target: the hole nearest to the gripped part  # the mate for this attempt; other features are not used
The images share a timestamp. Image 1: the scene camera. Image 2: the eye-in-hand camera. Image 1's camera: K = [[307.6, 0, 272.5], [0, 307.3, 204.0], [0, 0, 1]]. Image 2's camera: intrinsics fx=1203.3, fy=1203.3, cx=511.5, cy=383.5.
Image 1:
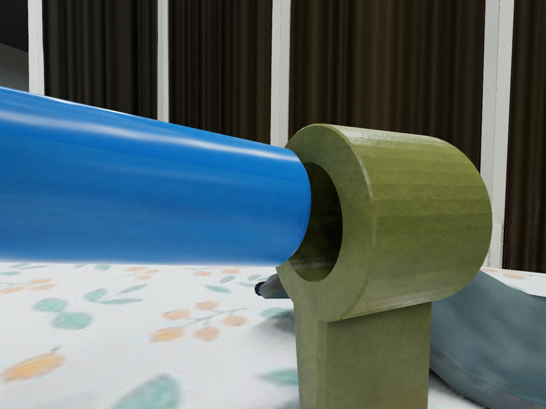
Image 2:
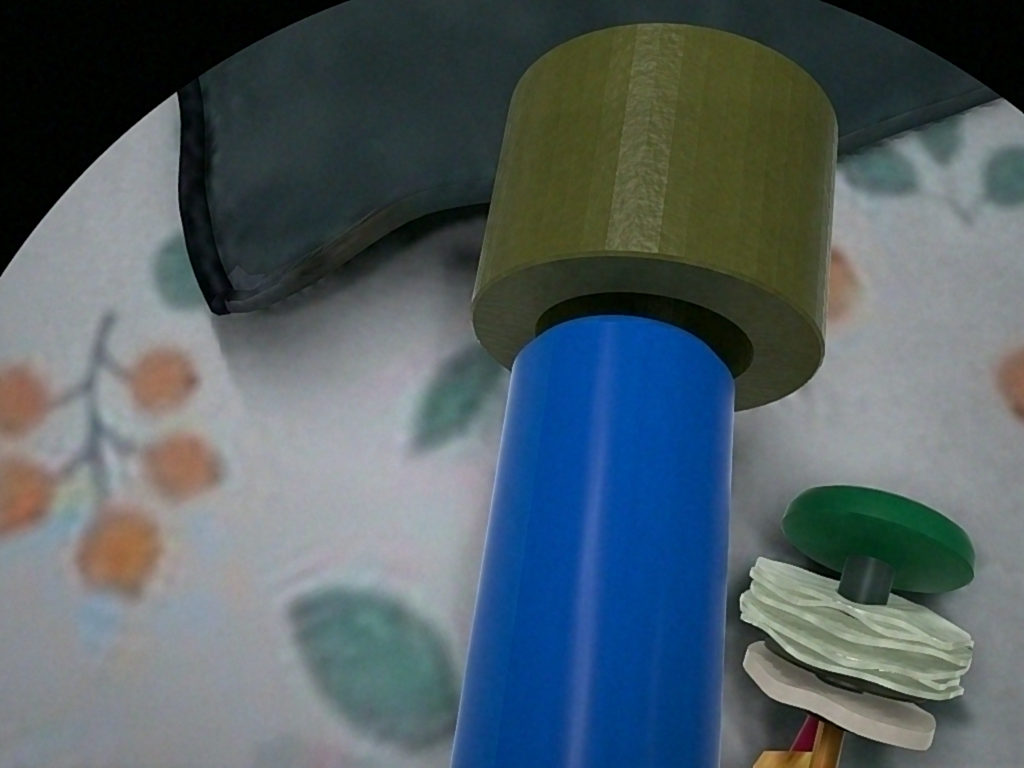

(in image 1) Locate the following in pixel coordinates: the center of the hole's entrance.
[305, 221]

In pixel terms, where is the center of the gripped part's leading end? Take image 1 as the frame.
[281, 208]

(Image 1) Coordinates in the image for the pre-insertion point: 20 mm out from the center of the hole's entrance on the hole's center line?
[242, 224]

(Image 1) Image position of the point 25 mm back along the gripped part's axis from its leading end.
[198, 198]

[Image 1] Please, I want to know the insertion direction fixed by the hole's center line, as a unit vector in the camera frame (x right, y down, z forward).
[0.91, -0.01, 0.42]

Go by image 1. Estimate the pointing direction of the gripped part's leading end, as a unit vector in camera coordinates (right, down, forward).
[0.89, 0.11, 0.45]

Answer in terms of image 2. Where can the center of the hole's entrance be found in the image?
[642, 345]

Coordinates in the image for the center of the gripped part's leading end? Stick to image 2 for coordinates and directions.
[623, 370]

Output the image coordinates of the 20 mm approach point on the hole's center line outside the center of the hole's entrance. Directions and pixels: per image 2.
[628, 458]

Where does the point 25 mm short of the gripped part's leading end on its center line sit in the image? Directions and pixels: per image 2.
[609, 513]

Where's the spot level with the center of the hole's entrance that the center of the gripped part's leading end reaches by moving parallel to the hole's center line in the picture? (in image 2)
[628, 332]

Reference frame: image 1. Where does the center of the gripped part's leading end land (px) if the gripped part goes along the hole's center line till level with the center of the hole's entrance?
[301, 207]

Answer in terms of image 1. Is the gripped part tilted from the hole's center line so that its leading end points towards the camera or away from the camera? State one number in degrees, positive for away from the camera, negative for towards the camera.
2

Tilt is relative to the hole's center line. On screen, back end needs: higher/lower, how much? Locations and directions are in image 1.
Lower, 7°

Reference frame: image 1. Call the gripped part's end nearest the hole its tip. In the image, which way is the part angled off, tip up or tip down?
Tip down

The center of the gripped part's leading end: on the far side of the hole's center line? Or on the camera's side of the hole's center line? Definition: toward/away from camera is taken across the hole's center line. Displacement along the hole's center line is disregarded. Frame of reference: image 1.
Far side

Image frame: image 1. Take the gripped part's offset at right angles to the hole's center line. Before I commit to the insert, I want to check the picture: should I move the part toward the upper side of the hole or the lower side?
Move it toward the lower side in the picture.

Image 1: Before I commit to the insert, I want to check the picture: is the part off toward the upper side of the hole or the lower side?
It's off toward the upper side in the picture.
